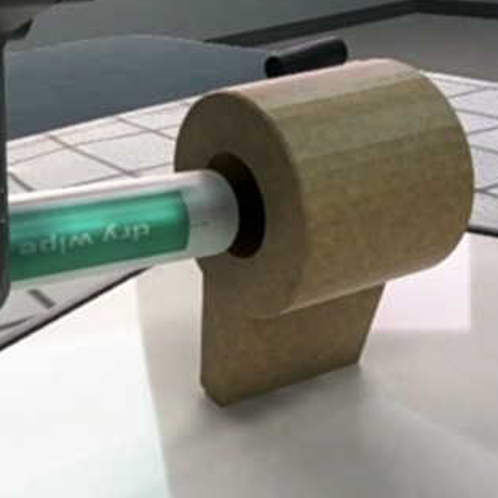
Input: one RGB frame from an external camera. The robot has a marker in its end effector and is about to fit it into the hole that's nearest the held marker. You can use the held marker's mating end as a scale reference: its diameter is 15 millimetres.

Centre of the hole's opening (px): x=232, y=205
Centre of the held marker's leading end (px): x=215, y=211
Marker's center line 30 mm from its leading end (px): x=66, y=235
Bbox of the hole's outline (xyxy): [202, 151, 265, 259]
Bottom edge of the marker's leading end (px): x=223, y=252
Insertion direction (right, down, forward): [0.92, -0.21, 0.34]
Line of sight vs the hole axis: 58°
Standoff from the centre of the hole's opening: 1.2 mm
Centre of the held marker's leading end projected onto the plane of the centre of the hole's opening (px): x=220, y=209

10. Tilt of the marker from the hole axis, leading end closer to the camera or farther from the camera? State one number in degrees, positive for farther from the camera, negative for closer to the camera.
+7

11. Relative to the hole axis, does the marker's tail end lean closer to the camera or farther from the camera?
Closer

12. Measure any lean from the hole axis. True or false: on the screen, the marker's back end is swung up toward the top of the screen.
True

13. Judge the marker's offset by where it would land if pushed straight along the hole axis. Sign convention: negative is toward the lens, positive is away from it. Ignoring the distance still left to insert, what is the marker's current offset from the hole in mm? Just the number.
4.1

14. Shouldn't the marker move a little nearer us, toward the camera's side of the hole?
Yes
